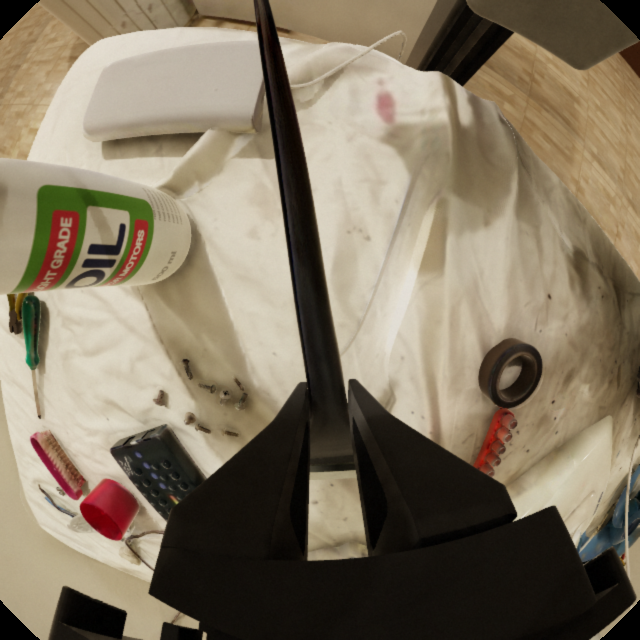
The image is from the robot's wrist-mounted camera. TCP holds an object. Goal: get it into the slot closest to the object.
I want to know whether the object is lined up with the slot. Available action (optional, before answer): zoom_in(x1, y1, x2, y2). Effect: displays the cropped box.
zoom_in(230, 320, 450, 540)
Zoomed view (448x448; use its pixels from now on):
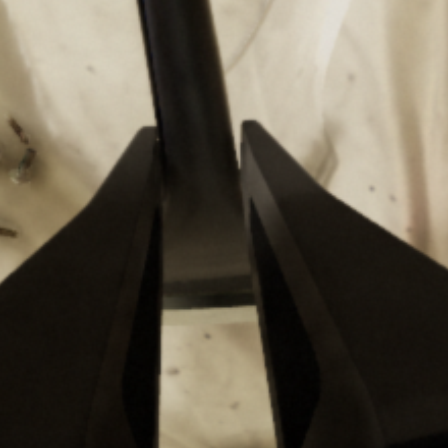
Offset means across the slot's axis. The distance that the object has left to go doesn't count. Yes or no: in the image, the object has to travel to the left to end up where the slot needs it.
No
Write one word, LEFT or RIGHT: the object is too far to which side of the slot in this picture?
LEFT
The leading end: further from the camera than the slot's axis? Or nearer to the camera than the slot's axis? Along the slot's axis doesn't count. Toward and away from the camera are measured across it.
Nearer
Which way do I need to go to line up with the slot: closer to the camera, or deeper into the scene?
Deeper into the scene.
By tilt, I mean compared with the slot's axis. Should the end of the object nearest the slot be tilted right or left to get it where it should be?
left
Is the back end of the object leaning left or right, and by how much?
Left, 4.0°
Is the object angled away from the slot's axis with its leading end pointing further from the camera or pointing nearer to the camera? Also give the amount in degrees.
Further, 0.9°
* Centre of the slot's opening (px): (233, 287)
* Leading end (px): (224, 289)
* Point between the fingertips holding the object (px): (199, 147)
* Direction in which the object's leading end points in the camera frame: [0.11, 0.68, 0.72]
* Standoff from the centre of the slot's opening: 1.5 mm
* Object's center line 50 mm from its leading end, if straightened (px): (228, 234)
